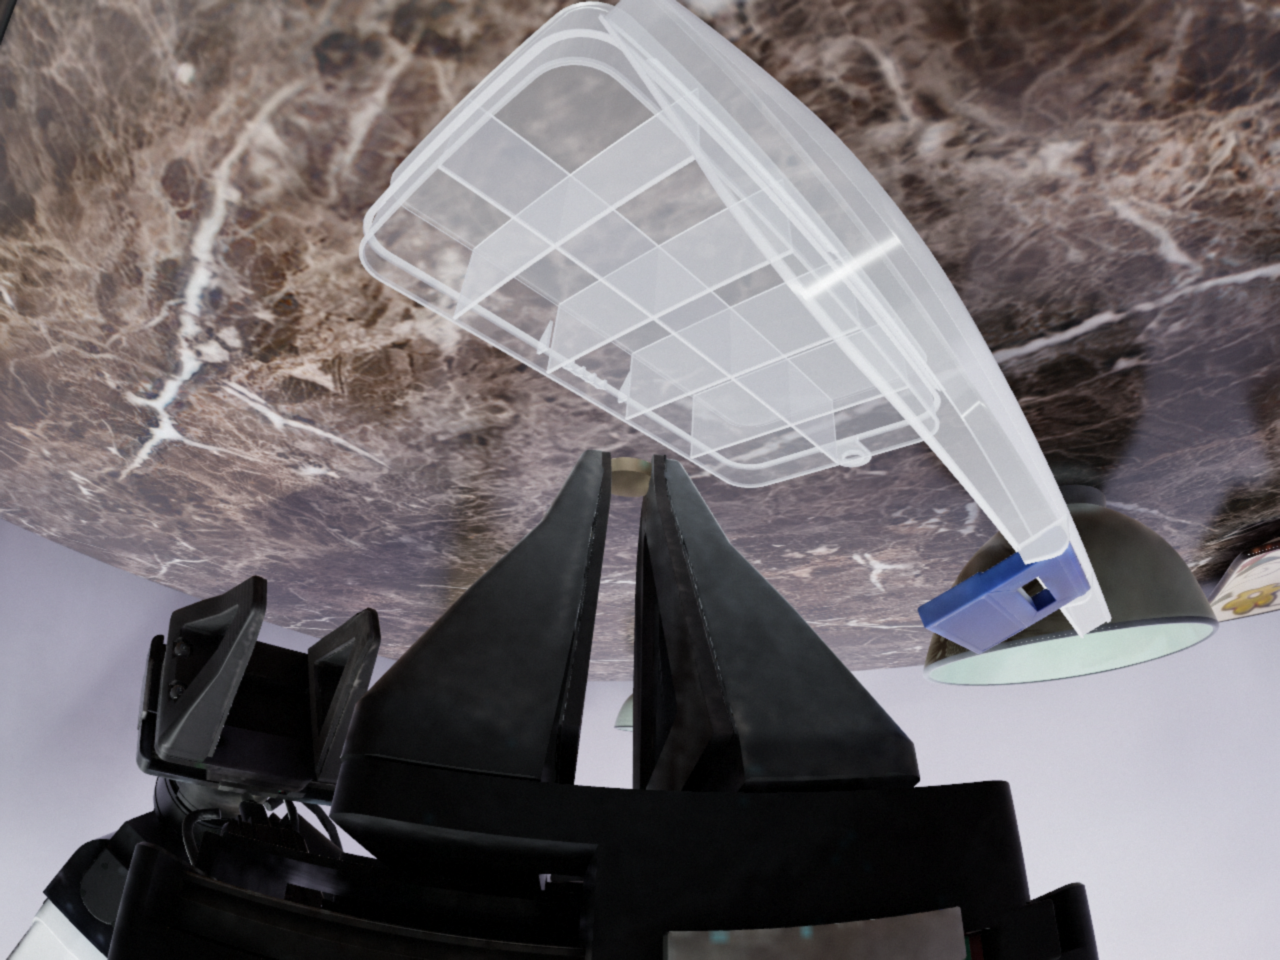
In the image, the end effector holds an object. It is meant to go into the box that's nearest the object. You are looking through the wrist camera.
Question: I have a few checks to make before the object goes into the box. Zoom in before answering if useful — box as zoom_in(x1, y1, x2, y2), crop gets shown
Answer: zoom_in(400, 280, 740, 620)
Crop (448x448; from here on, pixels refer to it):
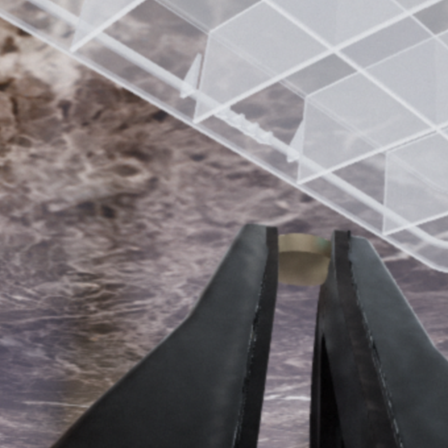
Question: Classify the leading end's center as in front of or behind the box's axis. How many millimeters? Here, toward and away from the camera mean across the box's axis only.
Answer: Behind, 0.1 mm
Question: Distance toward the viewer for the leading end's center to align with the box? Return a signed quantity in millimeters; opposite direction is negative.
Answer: +0.1
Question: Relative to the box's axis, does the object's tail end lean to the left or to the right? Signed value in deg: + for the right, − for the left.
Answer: 0
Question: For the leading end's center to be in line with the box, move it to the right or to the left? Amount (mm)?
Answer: Right, 0.3 mm
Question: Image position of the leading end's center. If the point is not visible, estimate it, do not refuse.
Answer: (302, 243)
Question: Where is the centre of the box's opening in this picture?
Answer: (313, 125)
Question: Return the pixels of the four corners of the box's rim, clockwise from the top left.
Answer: (196, 123), (333, 53), (432, 128), (296, 183)
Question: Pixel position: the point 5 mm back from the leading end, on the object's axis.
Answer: (299, 273)
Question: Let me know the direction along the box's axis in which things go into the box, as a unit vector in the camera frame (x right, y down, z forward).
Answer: [0.06, -0.91, 0.42]
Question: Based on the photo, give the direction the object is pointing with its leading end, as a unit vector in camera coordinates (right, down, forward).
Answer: [0.06, -0.90, 0.43]
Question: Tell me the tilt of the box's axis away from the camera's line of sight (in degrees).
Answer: 56°
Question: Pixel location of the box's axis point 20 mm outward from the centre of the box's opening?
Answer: (304, 235)
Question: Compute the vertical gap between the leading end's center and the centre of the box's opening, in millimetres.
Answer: 21.3 mm
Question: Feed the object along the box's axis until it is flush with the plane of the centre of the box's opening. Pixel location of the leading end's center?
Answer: (311, 125)
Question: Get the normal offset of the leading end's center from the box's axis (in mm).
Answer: 0.3 mm
